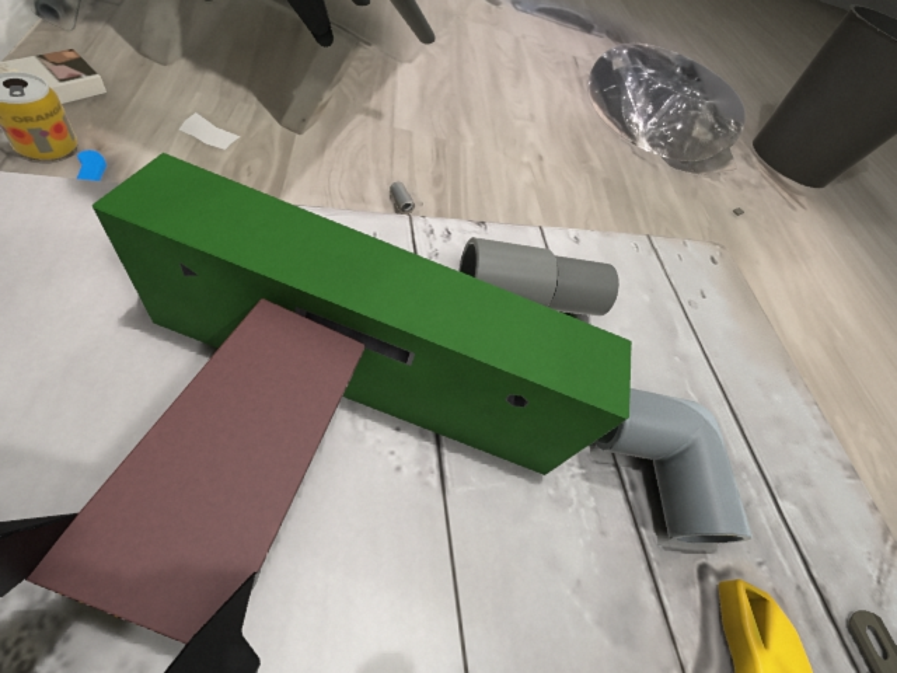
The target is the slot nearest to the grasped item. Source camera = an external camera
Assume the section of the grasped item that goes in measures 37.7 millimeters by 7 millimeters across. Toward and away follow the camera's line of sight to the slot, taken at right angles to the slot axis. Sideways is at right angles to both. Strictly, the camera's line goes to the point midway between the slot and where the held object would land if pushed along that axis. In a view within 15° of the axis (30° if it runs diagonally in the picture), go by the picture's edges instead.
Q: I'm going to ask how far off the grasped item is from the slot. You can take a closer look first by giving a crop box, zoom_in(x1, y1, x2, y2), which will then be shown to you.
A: zoom_in(20, 160, 490, 630)
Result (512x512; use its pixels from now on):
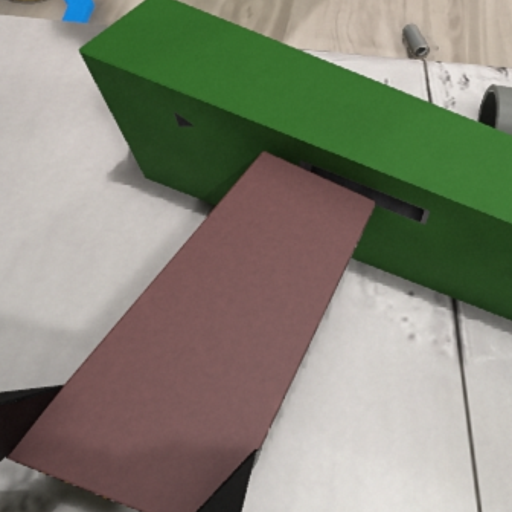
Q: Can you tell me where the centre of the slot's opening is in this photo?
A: (364, 193)
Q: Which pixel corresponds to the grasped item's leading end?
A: (319, 181)
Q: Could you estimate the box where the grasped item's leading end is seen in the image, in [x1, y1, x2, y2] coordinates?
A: [263, 149, 376, 212]
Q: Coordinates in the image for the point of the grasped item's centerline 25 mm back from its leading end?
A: (276, 249)
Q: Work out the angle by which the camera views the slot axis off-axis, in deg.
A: 58 degrees
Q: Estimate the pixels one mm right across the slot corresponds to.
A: 3.3
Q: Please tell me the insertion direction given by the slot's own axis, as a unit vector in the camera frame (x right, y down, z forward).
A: [0.28, -0.75, 0.60]
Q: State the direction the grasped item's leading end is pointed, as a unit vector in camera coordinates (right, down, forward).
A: [0.27, -0.74, 0.62]
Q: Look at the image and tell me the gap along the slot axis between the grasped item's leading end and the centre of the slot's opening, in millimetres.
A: 1.8 mm
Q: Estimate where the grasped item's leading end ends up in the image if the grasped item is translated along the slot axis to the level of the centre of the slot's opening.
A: (322, 177)
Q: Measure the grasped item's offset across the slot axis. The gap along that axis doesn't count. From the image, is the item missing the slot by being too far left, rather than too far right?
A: Yes
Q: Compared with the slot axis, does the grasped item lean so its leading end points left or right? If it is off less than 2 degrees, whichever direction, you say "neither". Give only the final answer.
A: neither
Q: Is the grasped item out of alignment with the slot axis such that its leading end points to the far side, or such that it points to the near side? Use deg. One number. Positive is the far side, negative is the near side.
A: 1
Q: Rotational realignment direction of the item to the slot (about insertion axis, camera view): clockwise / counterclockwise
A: counterclockwise
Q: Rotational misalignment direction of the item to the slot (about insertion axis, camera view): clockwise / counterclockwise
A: clockwise
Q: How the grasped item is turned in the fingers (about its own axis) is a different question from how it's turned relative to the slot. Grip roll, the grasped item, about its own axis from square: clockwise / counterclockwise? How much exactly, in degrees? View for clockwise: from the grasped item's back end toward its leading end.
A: Clockwise, 6 degrees
